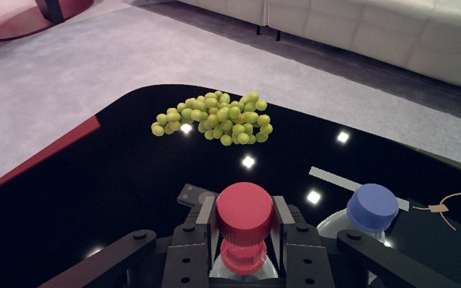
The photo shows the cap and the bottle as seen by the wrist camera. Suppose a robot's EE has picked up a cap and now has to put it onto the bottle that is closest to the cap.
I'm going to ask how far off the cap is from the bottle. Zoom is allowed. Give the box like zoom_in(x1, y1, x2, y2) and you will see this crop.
zoom_in(180, 170, 290, 280)
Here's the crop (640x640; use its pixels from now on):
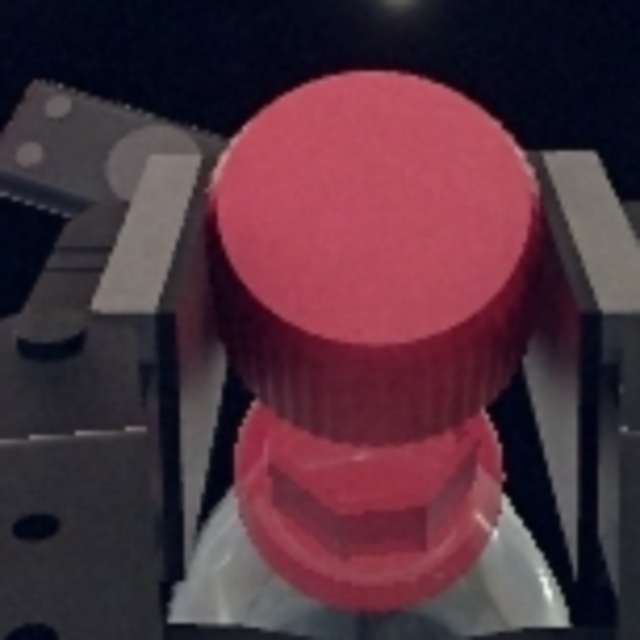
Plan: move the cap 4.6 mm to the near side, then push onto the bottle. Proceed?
Not yet. That move goes the wrong way. Move the cap 4.6 mm to the far side. Then slide it straight on.
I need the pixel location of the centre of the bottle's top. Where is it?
x=369, y=405
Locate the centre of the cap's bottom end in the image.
x=374, y=289
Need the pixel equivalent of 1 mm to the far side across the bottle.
8.6
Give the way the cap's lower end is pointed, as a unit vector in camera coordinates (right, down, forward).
[0.04, 0.69, 0.72]
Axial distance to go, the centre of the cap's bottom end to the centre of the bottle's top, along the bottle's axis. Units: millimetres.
33.9 mm
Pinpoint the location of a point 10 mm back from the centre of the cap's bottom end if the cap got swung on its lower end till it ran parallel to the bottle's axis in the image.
x=374, y=233
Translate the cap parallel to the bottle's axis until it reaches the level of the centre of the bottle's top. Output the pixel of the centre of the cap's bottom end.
x=371, y=445
